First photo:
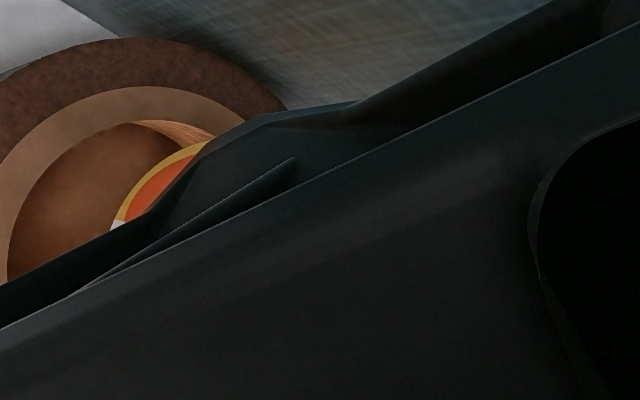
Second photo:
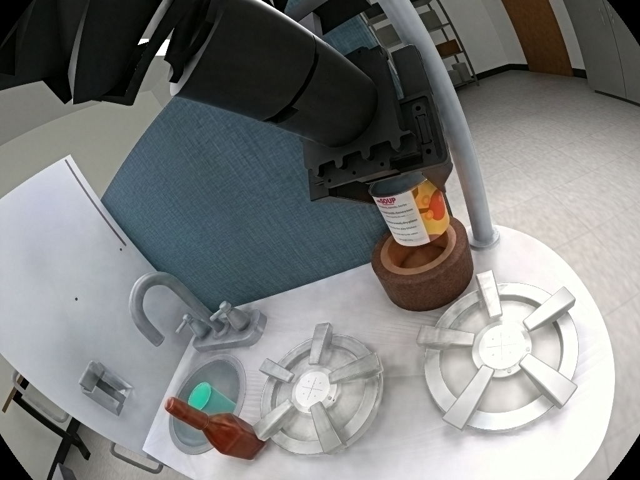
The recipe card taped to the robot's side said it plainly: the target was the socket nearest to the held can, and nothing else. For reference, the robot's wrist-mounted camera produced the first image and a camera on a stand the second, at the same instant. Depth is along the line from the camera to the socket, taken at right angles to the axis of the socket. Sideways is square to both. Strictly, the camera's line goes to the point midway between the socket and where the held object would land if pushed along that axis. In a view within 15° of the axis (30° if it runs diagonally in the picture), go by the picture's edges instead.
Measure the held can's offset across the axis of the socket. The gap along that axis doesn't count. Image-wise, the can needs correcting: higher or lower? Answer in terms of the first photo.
Lower
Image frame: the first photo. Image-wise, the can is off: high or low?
High
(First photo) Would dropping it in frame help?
Yes
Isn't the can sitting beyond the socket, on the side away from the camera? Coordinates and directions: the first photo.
Yes
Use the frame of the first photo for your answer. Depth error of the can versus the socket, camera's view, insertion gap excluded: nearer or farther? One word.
farther
